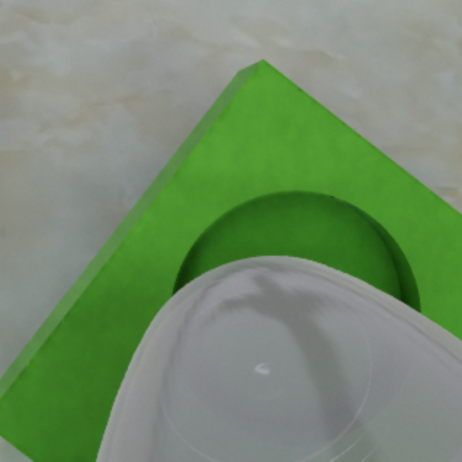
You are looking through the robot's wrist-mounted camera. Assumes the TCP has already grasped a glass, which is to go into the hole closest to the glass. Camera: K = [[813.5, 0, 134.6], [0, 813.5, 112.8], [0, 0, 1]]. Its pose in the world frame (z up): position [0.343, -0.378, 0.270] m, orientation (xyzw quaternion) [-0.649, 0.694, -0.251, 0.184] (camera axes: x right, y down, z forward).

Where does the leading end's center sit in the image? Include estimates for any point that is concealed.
[264, 374]

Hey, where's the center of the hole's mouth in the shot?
[296, 317]

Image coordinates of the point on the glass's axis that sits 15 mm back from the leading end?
[283, 425]

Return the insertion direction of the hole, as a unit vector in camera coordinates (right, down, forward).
[-0.03, 0.03, 1.00]

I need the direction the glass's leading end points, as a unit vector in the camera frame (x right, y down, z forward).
[-0.05, -0.26, 0.96]

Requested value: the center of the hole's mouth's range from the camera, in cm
19.4 cm

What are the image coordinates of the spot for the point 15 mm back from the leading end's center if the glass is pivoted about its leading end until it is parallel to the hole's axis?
[282, 400]

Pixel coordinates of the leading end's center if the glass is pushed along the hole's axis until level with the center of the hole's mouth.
[234, 328]

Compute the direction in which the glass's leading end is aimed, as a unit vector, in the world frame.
[0.77, -0.06, -0.63]

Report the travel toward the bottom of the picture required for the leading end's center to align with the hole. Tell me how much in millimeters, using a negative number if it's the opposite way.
-2.3

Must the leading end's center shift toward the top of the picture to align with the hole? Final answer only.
Yes

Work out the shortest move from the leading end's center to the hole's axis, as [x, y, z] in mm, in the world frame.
[0.9, -14.1, 1.9]

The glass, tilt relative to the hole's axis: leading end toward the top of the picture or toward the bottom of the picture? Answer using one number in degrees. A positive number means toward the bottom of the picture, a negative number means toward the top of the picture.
-16

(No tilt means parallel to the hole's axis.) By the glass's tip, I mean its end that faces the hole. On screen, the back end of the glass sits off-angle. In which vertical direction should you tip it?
Up

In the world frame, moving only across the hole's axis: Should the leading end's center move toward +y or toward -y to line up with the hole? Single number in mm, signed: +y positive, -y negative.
-14.1

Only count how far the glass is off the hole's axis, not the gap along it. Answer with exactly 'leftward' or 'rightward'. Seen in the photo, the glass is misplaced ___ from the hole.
leftward

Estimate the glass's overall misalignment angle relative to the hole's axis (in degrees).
17 degrees

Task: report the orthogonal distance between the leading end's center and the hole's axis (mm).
14.3 mm
